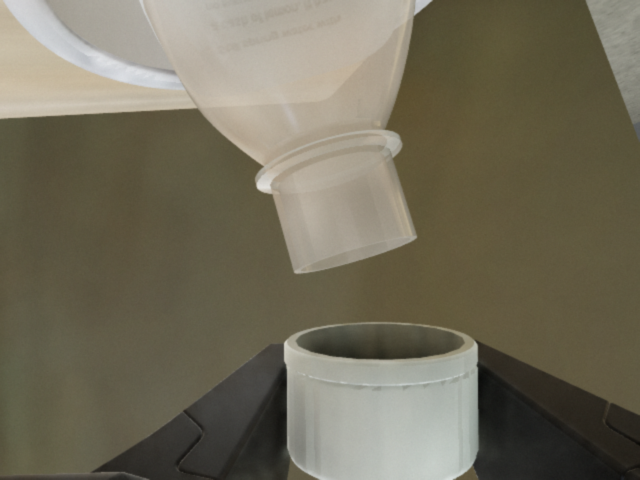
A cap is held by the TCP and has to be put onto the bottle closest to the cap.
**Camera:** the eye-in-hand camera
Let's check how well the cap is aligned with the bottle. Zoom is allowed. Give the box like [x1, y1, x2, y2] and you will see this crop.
[230, 90, 620, 480]
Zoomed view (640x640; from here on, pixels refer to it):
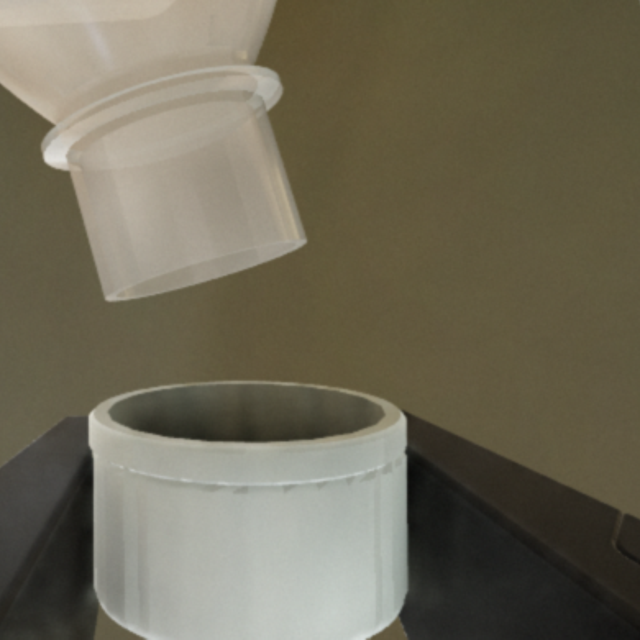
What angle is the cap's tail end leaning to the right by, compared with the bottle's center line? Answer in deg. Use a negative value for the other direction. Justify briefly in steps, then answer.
Leading end at (244, 408)
10 mm back along its center line: (245, 503)
If it were straight, that would be at (272, 504)
The difference has a component of 25.4 px to the left
At about 9.67 px/mm, that's 25.4 / 9.67 = 2.6 mm
Its tail end leans asin(2.6 / 10) = 15° that way, so its leading end points to the right
Final answer: -15
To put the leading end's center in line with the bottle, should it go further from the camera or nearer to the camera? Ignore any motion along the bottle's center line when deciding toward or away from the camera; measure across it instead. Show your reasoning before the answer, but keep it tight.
Leading end at (244, 408), bottle at (206, 271)
Gap along the axis ≈ 16.0 mm
Pushed straight on, it lands at (201, 261)
Its miss has a component of 10.9 px nearer to the camera
Scale that way ≈ 0.98 px/mm
Offset = 10.9 / 0.98 = 11.1 mm
Final answer: Further
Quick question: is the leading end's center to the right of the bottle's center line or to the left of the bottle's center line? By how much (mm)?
Left, 0.2 mm
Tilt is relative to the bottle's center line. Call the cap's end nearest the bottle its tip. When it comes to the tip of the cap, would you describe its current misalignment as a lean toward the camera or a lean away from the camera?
Toward
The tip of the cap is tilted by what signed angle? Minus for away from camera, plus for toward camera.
+10°
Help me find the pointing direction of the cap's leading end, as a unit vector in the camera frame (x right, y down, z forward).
[-0.02, -1.00, -0.03]
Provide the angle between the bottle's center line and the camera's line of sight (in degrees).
84°
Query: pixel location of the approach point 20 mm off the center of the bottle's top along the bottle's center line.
(254, 437)
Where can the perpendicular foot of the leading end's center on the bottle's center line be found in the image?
(244, 403)
